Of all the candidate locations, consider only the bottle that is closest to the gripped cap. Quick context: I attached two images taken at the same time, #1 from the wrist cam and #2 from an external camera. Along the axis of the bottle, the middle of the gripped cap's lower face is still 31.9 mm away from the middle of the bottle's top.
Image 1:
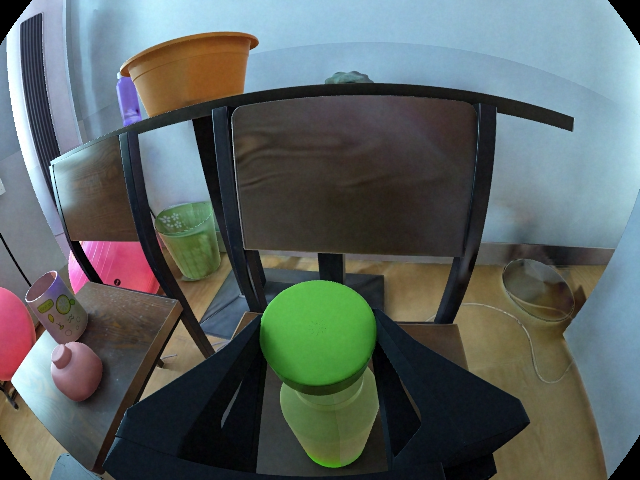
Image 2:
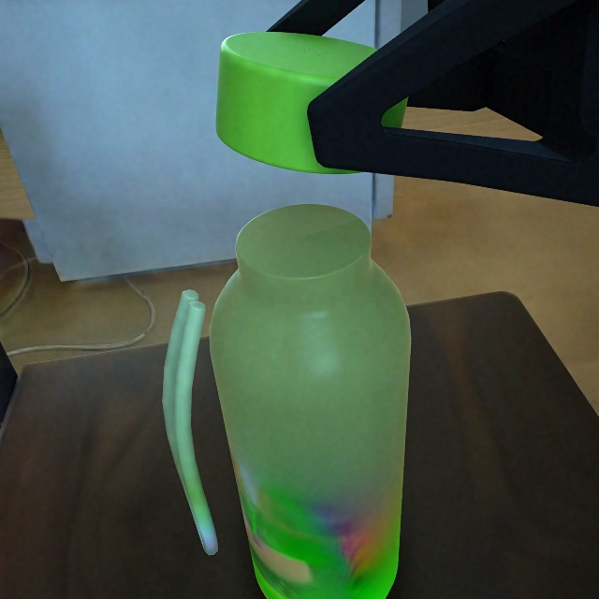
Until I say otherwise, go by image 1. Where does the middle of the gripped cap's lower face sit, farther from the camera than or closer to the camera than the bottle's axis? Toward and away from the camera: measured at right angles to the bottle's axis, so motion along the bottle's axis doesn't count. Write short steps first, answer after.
Image 1: lower end at (319, 346), bottle at (327, 372)
Image 2: lower end at (306, 139), bottle at (302, 236)
Let g be the gap along the axis, d the offset away from image 1's camera, and s the offset to the right in image 1
s ≈ -2.5 mm
In image 1 it looks 12.7 mm out along the axis: 0.45 g + 0.89 d + 0.02 s = 12.7
In image 2 it looks 25.9 mm out along the axis: 0.84 g - 0.18 d + 0.51 s = 25.9
Solving: g = 32.0 mm, d = -1.8 mm
=> Closer
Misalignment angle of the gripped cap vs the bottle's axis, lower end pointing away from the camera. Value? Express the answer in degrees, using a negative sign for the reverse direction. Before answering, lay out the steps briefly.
Lower end at (319, 346)
20 mm back along its center line: (317, 329)
If it were straight, that would be at (316, 321)
The difference has a component of 7.8 px closer to the camera
At about 1.91 px/mm, that's 7.8 / 1.91 = 4.1 mm
Its top leans asin(4.1 / 20) = 12° that way, so its lower end points farther from the camera
=> 12
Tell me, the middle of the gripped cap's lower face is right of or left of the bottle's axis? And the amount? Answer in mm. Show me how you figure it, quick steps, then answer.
Lower end at (319, 346), bottle at (327, 372)
Gap along the axis ≈ 31.9 mm
Pushed straight on, it lands at (323, 375)
Its miss has a component of 4.4 px left
Scale that way ≈ 1.77 px/mm
Offset = 4.4 / 1.77 = 2.5 mm
=> 2.5 mm left
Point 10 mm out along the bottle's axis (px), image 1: (326, 364)
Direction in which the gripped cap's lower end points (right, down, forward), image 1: [0.04, 0.70, 0.71]
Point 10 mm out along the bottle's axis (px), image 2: (300, 208)
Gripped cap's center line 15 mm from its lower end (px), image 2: (314, 81)
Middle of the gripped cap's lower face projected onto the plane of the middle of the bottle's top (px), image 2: (311, 239)
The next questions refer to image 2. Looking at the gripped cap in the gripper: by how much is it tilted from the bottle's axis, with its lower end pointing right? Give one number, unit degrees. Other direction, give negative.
-11
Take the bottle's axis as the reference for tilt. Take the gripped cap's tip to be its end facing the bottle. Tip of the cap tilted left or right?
Left
